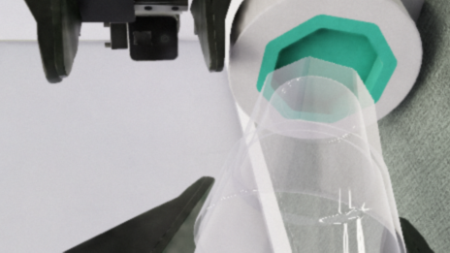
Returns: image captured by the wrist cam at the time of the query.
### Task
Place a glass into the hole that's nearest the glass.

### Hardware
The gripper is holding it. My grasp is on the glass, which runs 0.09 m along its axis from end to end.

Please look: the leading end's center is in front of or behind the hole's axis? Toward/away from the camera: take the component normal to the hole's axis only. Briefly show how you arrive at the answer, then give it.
Leading end at (315,103), hole at (326,75)
Gap along the axis ≈ 27.0 mm
Pushed straight in, it lands at (309,73)
Its miss has a component of 5.3 px toward the viewer
Scale that way ≈ 1.19 px/mm
Offset = 5.3 / 1.19 = 4.5 mm
Final answer: In front
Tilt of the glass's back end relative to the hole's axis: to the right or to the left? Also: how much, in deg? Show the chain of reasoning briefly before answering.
Leading end at (315,103)
50 mm back along its center line: (307,173)
If it were straight, that would be at (330,176)
The difference has a component of 21.3 px to the left
At about 2.1 px/mm, that's 21.3 / 2.1 = 10.1 mm
Its back end leans asin(10.1 / 50) = 12° that way, so its leading end points to the right
Final answer: Left, 12°
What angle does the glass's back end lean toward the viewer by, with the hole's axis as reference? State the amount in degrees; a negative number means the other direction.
+5
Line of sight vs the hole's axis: 41°
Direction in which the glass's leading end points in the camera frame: [0.10, -0.61, 0.79]
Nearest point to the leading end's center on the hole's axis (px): (334,105)
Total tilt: 13°
